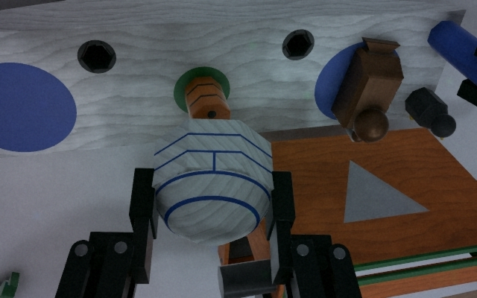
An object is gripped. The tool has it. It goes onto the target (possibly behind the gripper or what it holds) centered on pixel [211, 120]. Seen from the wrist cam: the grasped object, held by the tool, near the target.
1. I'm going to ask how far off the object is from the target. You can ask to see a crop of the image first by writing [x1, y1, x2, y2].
[120, 70, 320, 270]
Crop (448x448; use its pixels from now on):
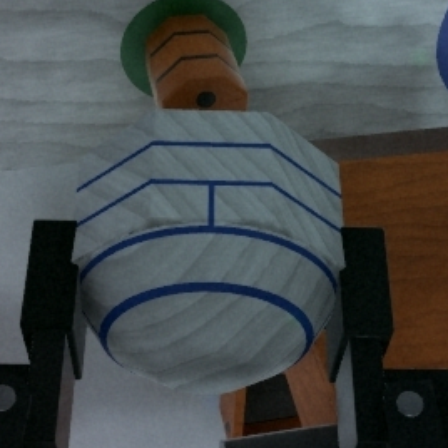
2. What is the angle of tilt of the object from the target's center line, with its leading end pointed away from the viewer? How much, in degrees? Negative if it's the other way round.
-10
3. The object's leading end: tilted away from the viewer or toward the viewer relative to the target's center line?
Toward
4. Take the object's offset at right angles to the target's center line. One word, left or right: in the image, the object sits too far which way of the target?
left
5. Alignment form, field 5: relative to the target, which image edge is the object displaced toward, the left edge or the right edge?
Left edge
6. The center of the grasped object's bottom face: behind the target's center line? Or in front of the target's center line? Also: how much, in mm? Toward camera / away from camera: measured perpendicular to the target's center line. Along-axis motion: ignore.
In front, 3 mm
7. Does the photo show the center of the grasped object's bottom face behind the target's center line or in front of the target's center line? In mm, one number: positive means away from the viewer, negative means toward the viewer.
-3
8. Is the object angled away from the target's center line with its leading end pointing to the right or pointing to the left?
Right
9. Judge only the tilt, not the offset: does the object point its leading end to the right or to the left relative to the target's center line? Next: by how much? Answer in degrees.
Right, 13°
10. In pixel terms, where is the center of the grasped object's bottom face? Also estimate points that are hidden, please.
(209, 191)
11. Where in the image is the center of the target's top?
(205, 113)
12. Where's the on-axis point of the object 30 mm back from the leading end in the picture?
(206, 368)
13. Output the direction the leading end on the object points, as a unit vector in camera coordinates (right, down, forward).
[-0.02, -0.79, 0.61]
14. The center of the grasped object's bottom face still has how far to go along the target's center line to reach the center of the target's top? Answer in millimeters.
23 mm
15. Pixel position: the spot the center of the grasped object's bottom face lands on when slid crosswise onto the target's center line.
(231, 198)
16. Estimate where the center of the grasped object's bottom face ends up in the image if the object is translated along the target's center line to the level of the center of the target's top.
(184, 106)
